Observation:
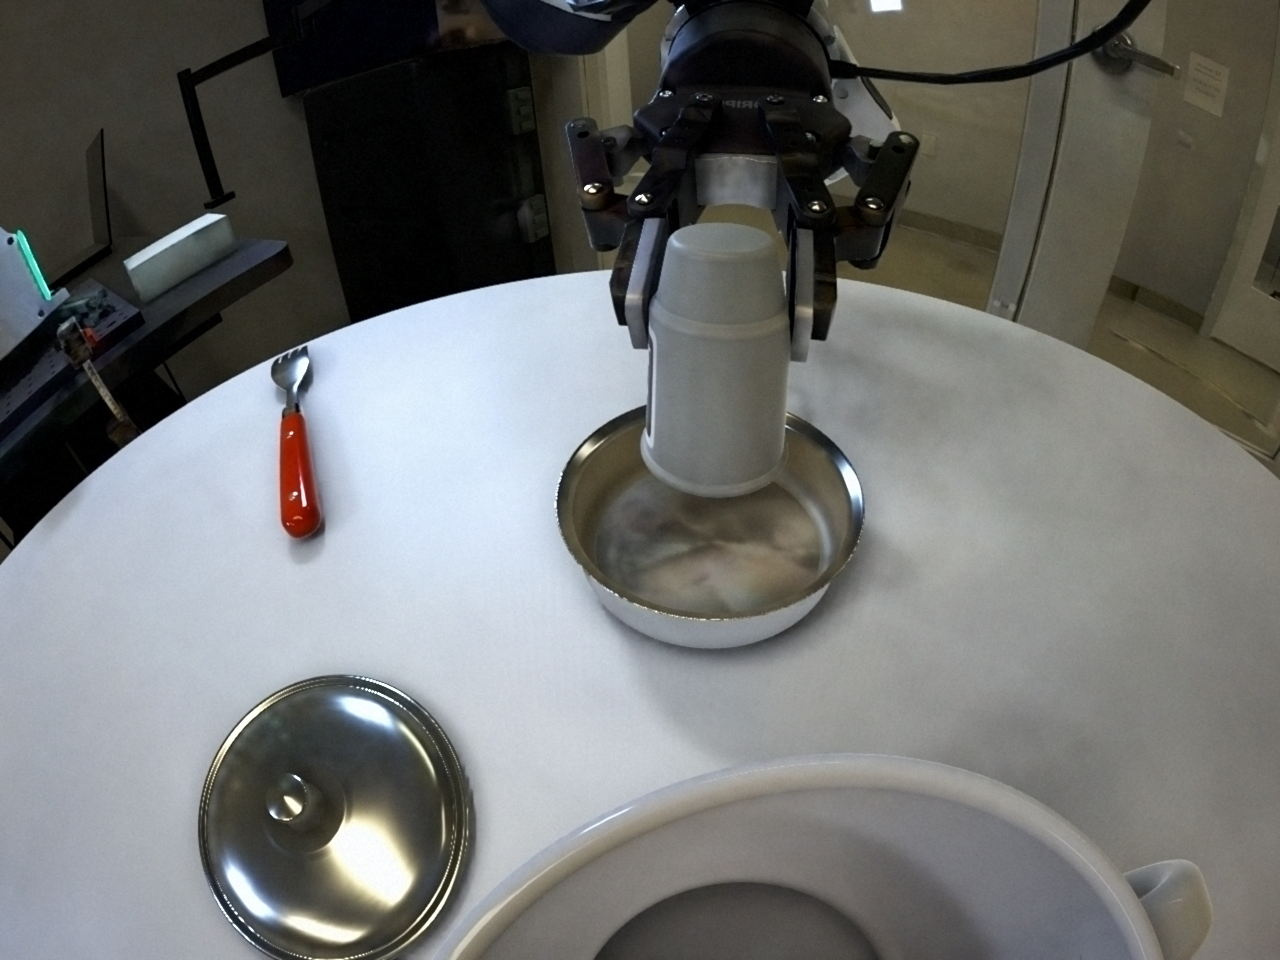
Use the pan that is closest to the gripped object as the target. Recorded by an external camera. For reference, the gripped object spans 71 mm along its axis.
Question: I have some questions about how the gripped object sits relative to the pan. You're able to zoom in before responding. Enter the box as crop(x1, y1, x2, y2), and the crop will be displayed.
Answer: crop(420, 190, 980, 750)
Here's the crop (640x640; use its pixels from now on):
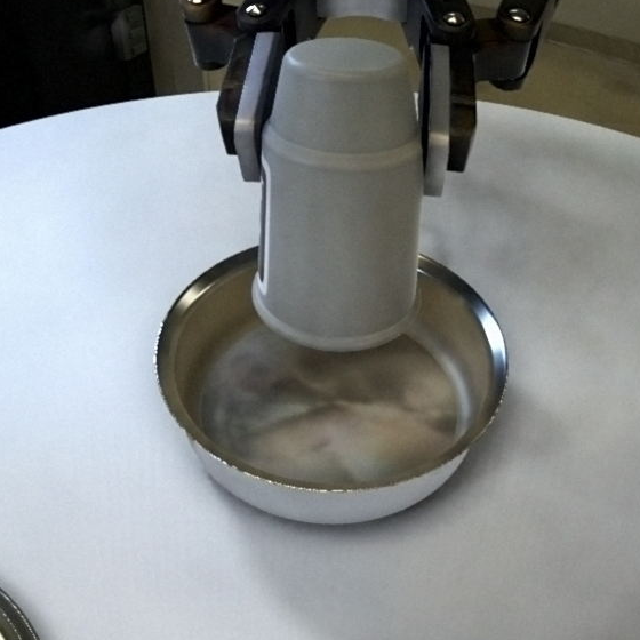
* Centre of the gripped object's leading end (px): (336, 298)
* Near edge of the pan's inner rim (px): (324, 487)
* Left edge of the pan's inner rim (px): (163, 332)
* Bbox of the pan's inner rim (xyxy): [161, 238, 503, 486]
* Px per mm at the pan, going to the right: 3.6
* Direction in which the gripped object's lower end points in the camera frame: [0.03, 0.74, 0.67]
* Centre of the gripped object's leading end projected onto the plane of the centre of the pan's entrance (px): (335, 320)
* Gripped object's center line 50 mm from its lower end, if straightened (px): (340, 135)
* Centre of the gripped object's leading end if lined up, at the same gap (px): (333, 317)

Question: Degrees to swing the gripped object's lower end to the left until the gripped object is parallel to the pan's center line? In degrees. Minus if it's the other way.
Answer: -1

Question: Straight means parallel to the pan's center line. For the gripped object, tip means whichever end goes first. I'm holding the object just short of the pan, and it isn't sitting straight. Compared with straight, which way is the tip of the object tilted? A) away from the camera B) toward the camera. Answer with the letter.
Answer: B

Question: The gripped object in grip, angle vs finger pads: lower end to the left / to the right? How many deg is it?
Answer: Left, 1°

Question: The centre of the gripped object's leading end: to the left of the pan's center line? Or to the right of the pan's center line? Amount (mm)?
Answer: Right, 0.5 mm

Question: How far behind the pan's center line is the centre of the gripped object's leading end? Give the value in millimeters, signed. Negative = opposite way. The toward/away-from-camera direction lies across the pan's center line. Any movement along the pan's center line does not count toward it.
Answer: 7.9

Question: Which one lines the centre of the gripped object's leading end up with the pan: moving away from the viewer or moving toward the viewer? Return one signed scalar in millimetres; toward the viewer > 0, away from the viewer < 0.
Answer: 7.9
